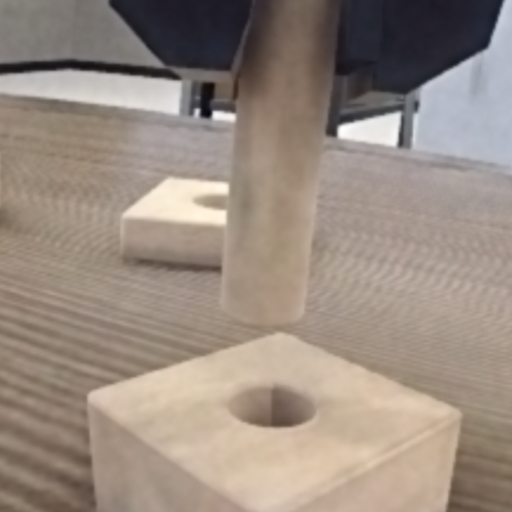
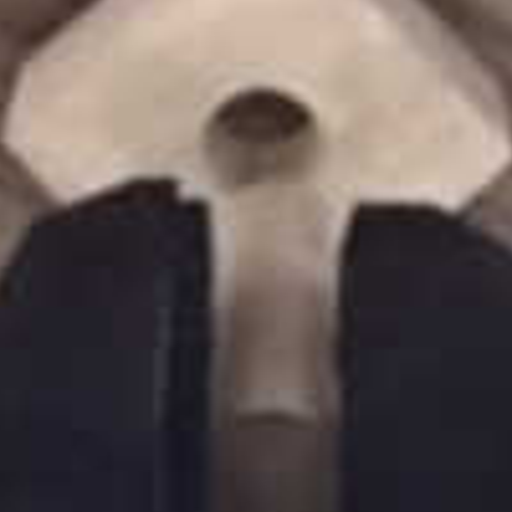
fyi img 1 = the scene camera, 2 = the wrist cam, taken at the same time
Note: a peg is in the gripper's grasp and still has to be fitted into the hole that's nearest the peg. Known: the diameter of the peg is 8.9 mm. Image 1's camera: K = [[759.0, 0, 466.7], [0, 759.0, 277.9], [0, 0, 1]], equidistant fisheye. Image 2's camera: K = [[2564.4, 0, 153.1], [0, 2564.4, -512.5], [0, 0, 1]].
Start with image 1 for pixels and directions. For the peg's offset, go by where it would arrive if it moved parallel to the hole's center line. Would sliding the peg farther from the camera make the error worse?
Yes
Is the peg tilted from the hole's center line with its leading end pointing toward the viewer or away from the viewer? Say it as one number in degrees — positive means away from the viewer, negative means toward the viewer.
5
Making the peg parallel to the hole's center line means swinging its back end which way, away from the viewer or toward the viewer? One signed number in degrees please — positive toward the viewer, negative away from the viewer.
-5
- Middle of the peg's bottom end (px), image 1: (261, 312)
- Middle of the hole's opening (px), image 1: (272, 402)
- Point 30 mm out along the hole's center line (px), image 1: (294, 119)
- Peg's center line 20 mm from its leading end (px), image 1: (280, 126)
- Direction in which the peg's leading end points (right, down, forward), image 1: [-0.18, 0.91, 0.37]
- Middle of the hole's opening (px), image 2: (262, 149)
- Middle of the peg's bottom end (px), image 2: (281, 232)
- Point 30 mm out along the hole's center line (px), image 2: (259, 311)
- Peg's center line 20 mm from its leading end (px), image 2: (277, 324)
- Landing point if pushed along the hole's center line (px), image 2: (280, 187)
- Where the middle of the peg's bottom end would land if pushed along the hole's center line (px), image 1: (258, 388)
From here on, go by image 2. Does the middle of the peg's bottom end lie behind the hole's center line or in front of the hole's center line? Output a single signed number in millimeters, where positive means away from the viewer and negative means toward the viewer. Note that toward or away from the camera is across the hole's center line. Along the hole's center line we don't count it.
3
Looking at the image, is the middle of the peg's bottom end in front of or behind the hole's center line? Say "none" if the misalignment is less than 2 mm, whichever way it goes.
Behind
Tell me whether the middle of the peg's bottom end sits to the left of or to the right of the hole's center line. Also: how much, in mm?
1 mm right
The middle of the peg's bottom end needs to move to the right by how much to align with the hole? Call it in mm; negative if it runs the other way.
-1
